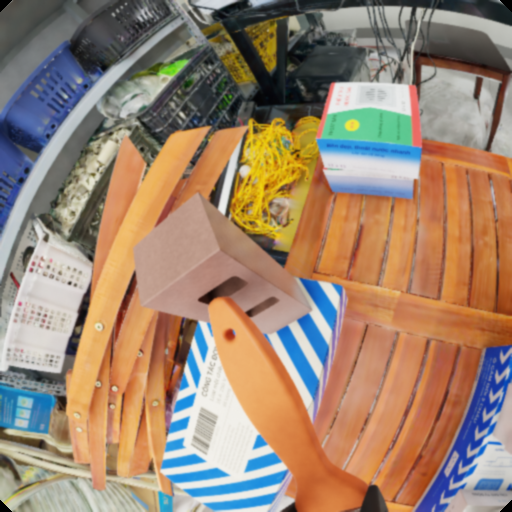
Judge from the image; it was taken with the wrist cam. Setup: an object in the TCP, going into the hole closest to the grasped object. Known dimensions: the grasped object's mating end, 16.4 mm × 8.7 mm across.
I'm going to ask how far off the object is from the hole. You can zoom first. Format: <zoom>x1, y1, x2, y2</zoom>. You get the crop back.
<zoom>90, 230, 320, 460</zoom>
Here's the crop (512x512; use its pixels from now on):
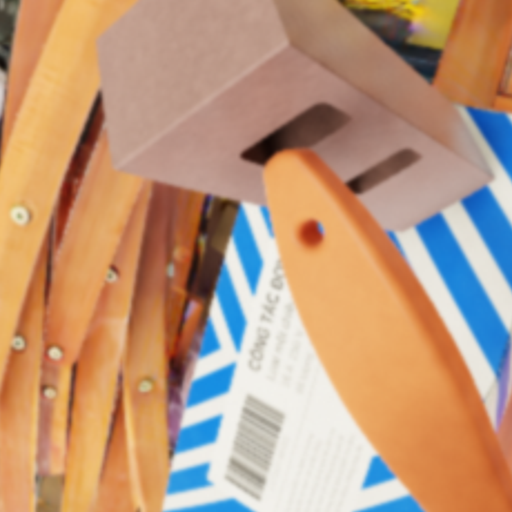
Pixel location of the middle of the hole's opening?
(296, 137)
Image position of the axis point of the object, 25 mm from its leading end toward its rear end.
(346, 277)
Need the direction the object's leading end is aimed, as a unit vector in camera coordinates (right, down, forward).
[-0.46, -0.84, 0.29]
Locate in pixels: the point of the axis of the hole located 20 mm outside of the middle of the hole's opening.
(333, 234)
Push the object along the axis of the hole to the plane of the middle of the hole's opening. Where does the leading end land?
(279, 140)
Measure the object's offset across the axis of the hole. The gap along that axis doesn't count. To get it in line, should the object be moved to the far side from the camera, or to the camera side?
To the far side from the camera, 1 mm.
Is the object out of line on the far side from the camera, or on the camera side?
On the camera side, 1 mm.
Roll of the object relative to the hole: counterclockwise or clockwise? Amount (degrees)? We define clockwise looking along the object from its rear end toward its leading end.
4° counterclockwise
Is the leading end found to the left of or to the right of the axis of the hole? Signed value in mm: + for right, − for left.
-3
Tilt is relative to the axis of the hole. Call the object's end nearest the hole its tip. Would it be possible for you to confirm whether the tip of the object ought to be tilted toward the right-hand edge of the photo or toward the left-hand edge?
It ought to be tilted toward the right-hand edge.
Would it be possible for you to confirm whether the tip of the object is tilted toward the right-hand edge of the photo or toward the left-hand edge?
It is tilted toward the left-hand edge.
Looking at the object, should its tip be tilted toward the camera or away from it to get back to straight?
away
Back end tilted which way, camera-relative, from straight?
Away from the camera.
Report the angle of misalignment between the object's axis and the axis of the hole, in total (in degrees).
15
